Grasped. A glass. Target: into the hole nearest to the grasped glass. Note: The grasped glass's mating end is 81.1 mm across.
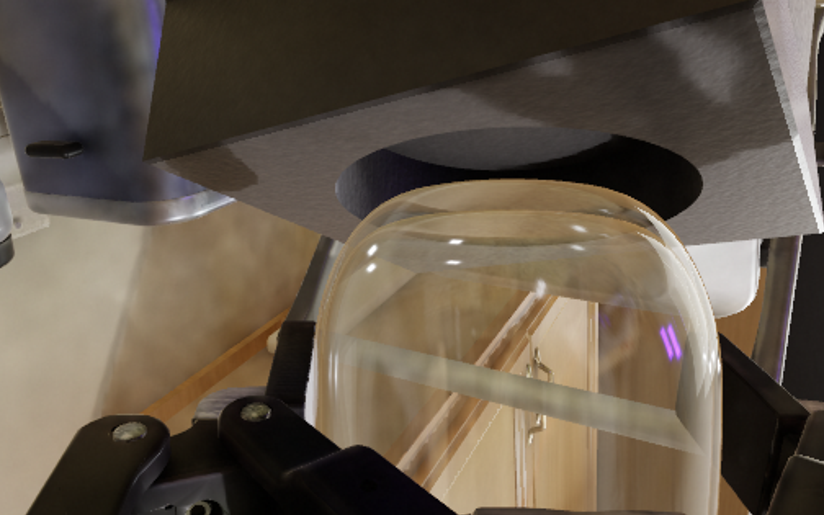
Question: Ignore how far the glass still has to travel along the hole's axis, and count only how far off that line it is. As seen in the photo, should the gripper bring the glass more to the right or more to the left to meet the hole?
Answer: It should bring it more to the right.

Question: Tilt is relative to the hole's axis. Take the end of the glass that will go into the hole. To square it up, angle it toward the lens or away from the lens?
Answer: Away from the lens

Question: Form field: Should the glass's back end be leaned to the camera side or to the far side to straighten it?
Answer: The back end should be leaned 8° to the camera side.

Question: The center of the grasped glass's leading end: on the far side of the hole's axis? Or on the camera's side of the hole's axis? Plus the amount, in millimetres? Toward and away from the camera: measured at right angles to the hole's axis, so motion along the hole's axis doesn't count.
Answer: Camera's side, 13.3 mm

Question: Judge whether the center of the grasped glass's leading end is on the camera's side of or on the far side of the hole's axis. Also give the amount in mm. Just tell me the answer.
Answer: Camera's side, 13.3 mm
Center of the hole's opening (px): [510, 200]
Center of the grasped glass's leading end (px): [507, 199]
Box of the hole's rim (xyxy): [335, 126, 701, 246]
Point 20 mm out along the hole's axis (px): [510, 281]
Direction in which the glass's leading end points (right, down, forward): [0.03, -0.99, 0.14]
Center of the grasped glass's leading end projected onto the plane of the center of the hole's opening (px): [507, 181]
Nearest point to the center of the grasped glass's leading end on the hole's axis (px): [510, 217]
